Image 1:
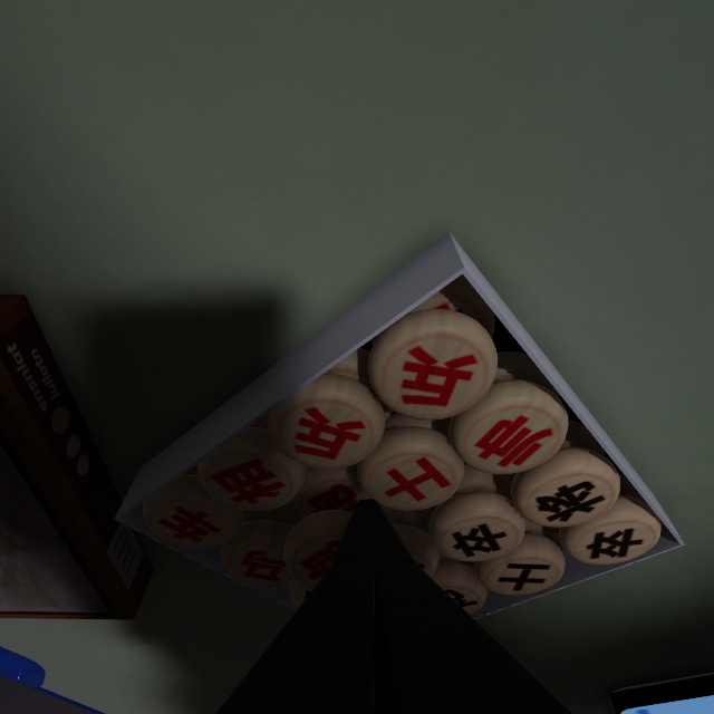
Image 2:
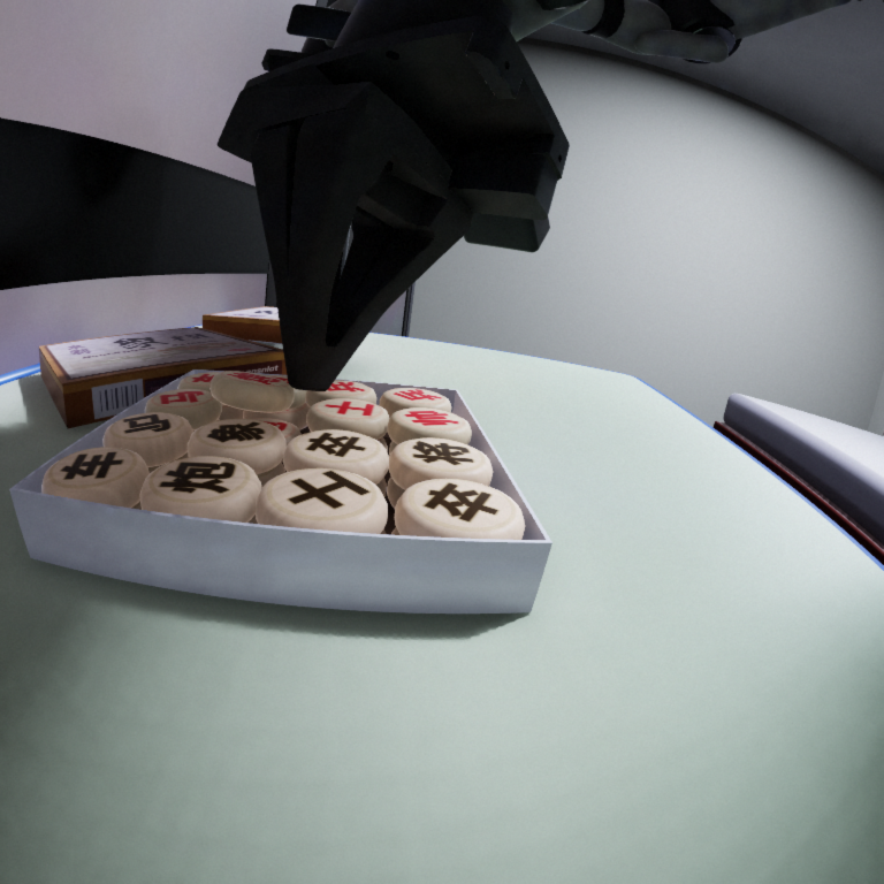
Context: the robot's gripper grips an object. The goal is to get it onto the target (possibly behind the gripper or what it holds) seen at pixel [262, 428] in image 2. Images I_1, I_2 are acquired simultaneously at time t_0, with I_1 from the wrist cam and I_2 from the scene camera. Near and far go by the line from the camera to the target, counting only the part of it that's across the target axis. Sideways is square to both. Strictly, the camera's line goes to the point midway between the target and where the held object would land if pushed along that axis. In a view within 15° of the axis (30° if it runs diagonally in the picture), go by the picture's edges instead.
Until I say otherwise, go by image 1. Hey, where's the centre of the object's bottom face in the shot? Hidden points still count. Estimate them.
x=334, y=541
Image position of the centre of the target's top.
x=337, y=504
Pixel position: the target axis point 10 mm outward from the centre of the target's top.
x=335, y=536
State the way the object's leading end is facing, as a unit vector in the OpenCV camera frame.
[-0.01, -0.43, 0.90]
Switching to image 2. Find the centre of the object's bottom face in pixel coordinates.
x=250, y=403
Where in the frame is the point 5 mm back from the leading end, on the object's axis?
x=252, y=387
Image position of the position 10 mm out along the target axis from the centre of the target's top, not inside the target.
x=262, y=398
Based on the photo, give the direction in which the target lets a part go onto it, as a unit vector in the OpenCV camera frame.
[-0.13, 0.93, 0.34]
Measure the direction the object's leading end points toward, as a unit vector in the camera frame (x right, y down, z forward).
[-0.25, 0.95, 0.20]
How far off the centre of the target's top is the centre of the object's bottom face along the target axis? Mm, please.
9 mm
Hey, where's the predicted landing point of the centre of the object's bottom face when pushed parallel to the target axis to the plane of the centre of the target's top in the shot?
x=250, y=430
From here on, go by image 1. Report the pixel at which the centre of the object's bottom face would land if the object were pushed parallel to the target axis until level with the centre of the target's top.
x=336, y=513
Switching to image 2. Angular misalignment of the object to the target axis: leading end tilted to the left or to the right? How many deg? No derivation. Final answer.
9° left
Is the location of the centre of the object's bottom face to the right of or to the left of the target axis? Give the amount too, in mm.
4 mm left
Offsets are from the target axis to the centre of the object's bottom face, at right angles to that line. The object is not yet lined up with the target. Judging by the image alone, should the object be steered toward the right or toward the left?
Toward the right
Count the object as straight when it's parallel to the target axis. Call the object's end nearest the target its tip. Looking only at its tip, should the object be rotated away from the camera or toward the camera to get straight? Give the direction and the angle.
Away from the camera, 5°
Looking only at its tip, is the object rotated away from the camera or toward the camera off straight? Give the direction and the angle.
Toward the camera, 5°
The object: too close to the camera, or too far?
Too close
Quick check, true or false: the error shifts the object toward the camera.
True
